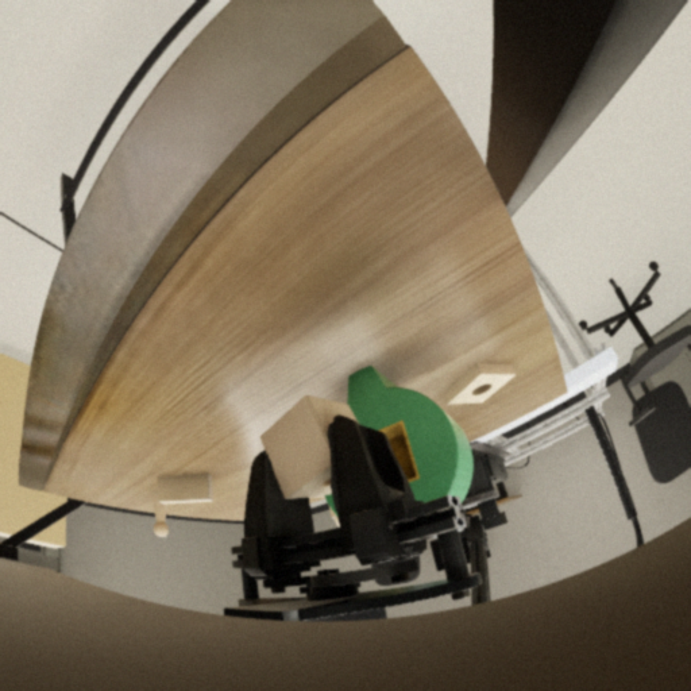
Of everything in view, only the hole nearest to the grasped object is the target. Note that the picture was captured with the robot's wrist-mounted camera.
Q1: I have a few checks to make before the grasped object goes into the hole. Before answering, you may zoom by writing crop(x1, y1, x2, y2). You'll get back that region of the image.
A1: crop(280, 330, 460, 510)
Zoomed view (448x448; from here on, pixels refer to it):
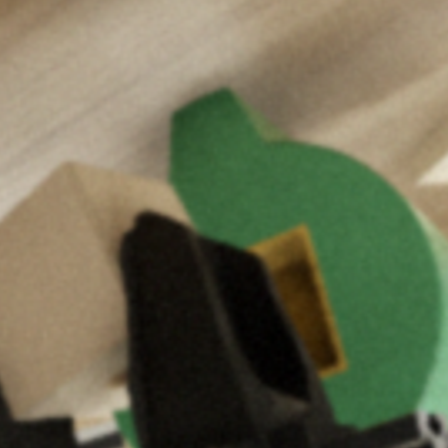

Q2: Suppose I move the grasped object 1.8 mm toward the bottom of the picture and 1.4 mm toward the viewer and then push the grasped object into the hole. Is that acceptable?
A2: No. That move goes the wrong way. Tilt the grasped object's rear end 9° toward the top of the picture, pivoting on its leading end. Roll it 13° clockwise, as seen from its rear end. Shift the grasped object 1.8 mm toward the top of the picture and 1.4 mm toward the viewer. Then guide it straight in.

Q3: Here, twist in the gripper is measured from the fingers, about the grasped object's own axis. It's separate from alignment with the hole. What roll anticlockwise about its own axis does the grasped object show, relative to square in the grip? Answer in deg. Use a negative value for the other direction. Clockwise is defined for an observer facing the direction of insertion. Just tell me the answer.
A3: 14

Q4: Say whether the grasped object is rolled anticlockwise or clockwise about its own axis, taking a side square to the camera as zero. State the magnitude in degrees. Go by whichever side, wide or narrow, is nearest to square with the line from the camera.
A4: 34° anticlockwise

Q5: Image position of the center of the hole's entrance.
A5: (254, 322)

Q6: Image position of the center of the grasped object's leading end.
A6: (149, 299)

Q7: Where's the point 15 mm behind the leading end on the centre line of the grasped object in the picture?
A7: (96, 297)

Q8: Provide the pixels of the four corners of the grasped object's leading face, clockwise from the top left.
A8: (62, 276), (173, 183), (251, 322), (125, 410)

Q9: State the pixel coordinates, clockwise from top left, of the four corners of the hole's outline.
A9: (178, 282), (301, 232), (339, 365), (206, 409)

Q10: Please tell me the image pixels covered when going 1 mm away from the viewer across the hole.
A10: 4.1

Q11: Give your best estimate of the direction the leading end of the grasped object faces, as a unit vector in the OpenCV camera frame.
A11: [0.57, 0.26, 0.78]

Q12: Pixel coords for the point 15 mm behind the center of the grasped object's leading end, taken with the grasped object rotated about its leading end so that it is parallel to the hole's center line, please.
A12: (101, 283)

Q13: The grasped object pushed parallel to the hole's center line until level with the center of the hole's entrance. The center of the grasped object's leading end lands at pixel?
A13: (246, 328)
